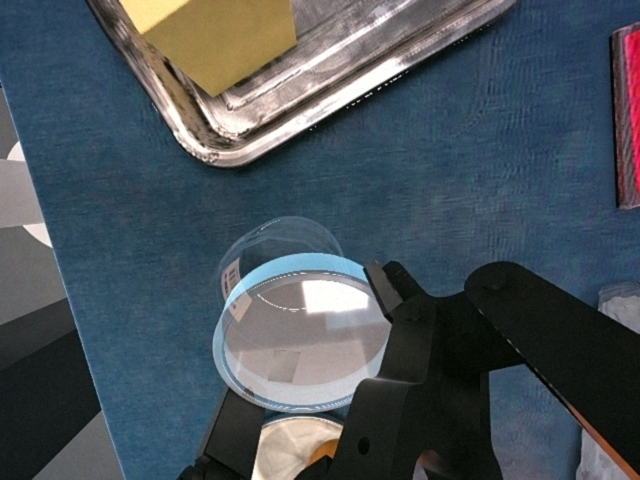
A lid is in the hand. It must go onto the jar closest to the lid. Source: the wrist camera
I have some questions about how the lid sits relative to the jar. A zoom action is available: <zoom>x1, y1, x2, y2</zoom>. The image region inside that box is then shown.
<zoom>130, 100, 490, 460</zoom>
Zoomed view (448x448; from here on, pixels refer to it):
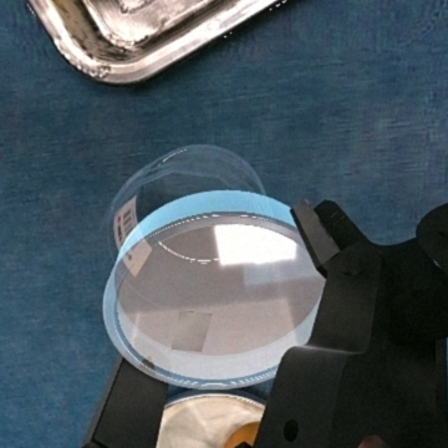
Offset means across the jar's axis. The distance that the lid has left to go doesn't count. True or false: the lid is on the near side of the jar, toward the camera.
False
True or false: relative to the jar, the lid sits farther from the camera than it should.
True
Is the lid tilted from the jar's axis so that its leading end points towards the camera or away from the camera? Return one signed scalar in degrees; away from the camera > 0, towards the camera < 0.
-10
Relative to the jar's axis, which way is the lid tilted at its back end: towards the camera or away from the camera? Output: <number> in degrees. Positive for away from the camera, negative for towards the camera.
10
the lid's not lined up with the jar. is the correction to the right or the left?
to the left
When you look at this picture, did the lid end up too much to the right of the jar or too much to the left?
right
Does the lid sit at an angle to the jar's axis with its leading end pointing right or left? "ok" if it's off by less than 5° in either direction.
left
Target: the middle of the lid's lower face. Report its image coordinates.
[223, 284]
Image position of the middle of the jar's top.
[187, 253]
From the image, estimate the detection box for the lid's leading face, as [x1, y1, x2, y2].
[114, 190, 325, 355]
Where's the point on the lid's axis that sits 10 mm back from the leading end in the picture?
[224, 304]
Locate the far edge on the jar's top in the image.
[172, 326]
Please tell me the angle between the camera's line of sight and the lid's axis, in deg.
44
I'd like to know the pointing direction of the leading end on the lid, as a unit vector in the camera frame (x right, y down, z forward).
[-0.08, -0.39, 0.92]
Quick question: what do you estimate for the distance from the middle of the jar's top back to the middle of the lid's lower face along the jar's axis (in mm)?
14.7
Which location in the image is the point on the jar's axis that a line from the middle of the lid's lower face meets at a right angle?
[180, 271]
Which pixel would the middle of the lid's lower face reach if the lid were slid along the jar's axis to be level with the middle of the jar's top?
[225, 265]
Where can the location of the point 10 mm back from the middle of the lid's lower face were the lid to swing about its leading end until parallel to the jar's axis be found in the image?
[222, 300]
